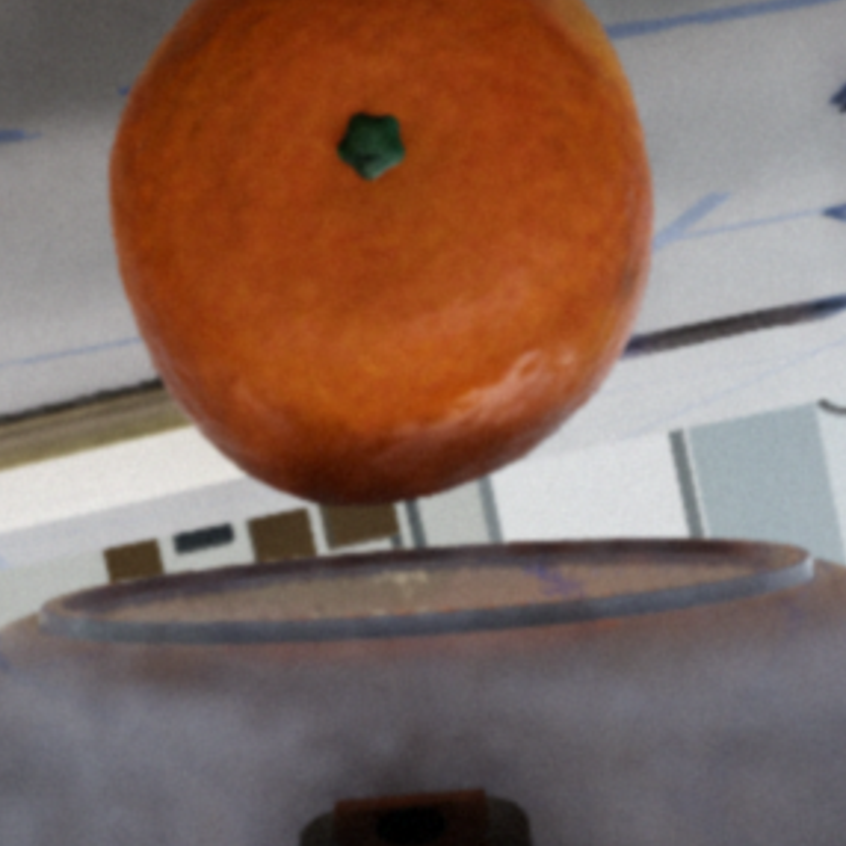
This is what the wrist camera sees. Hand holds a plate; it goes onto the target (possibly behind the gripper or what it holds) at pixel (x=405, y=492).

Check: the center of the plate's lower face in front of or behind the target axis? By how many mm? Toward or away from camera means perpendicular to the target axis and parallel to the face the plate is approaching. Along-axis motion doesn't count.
Unclear from this view: probably between 9.0 mm in front and 21.0 mm behind. A closer look or another angle would help.

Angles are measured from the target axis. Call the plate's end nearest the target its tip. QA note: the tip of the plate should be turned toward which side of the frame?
Left

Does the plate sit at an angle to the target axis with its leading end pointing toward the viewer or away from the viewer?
toward

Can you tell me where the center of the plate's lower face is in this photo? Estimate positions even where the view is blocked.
(425, 573)

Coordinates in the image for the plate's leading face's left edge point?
(43, 600)

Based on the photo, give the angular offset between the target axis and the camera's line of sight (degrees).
87°

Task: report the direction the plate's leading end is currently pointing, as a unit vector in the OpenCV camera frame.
[-0.07, -0.98, -0.17]

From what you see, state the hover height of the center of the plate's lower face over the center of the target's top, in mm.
11.6 mm

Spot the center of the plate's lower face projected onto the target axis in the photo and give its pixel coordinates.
(423, 574)

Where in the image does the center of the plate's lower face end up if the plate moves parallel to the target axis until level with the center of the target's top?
(407, 489)

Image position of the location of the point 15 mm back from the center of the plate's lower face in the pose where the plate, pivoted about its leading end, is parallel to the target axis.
(449, 681)
